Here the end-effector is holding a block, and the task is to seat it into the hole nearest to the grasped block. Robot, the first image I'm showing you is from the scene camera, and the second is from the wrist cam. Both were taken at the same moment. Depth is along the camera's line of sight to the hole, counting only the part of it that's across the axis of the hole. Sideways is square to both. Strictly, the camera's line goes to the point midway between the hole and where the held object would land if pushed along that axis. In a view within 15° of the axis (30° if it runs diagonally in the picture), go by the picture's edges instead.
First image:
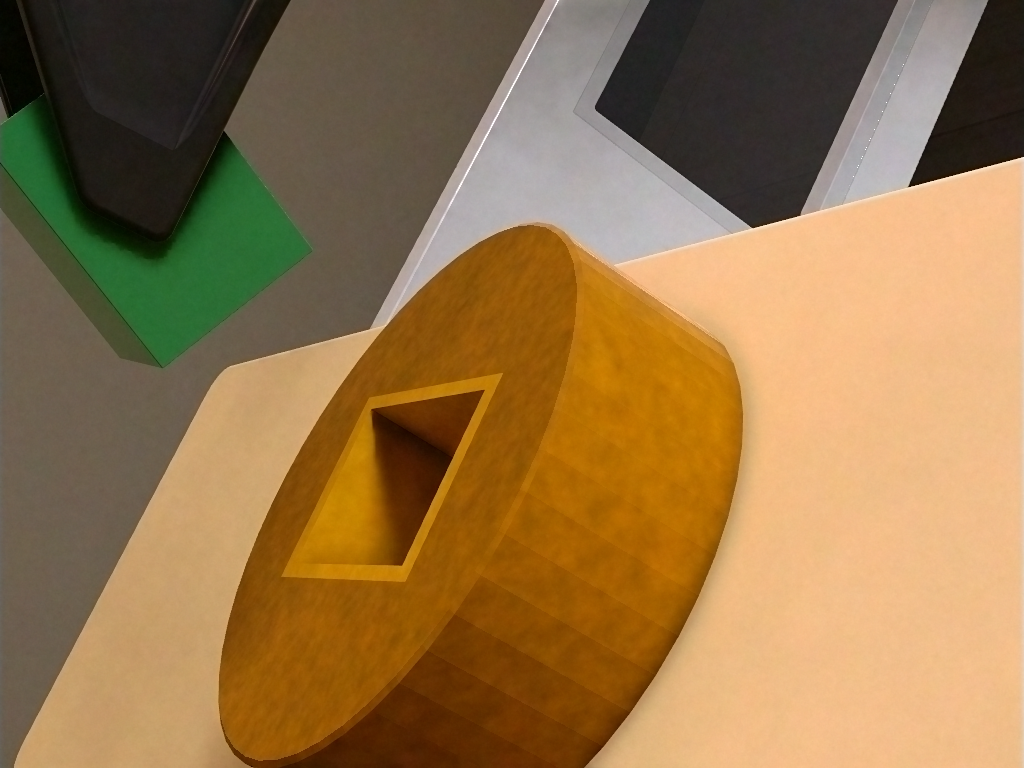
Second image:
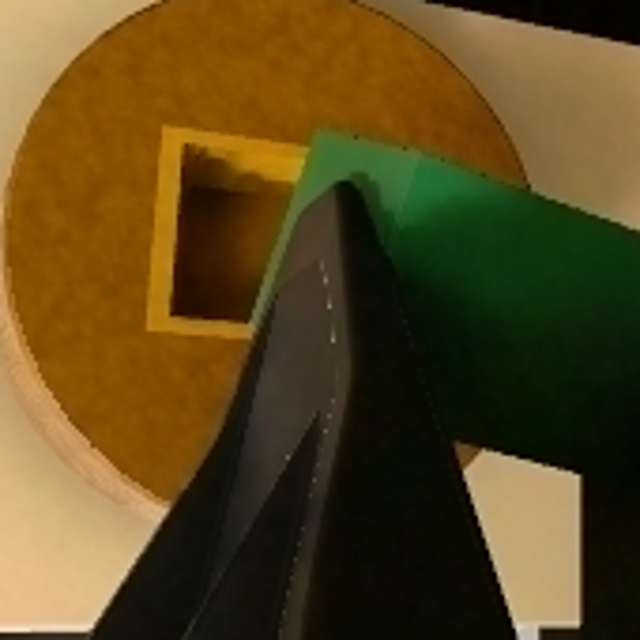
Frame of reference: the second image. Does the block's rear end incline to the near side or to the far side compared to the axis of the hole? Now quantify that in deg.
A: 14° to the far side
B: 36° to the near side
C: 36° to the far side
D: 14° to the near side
D
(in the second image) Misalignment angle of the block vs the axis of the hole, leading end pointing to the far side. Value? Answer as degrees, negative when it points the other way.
14
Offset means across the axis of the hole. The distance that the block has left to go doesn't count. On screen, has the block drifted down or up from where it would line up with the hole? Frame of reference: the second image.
Down
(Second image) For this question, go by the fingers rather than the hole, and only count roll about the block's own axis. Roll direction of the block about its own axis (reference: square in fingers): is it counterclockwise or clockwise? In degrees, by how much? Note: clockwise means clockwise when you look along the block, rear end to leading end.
Clockwise, 1°
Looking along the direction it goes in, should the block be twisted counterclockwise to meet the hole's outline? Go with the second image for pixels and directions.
Yes.
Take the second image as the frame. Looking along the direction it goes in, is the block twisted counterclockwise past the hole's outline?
No.
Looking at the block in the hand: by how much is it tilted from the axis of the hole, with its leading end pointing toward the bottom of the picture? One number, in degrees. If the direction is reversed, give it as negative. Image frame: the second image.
-17
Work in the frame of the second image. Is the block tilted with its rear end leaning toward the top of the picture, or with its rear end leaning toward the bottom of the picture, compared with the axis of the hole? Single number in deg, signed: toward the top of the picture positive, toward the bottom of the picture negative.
-17
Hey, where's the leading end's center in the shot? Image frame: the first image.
(211, 307)
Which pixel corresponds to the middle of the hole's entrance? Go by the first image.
(385, 480)
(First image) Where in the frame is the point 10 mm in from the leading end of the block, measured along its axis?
(168, 251)
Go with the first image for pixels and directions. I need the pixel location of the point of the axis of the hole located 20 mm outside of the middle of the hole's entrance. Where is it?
(271, 414)
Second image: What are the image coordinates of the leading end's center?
(414, 267)
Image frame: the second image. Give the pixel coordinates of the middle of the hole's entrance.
(299, 241)
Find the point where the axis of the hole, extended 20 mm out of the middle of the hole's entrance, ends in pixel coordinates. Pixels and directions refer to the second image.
(343, 211)
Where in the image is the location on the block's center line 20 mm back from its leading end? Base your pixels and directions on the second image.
(475, 298)
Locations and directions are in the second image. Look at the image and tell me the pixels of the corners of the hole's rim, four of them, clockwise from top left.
(183, 142), (414, 175), (412, 337), (169, 316)
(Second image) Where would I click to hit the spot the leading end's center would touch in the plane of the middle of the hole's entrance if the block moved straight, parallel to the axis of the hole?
(329, 309)
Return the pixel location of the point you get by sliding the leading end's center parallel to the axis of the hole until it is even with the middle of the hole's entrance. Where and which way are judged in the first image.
(400, 421)
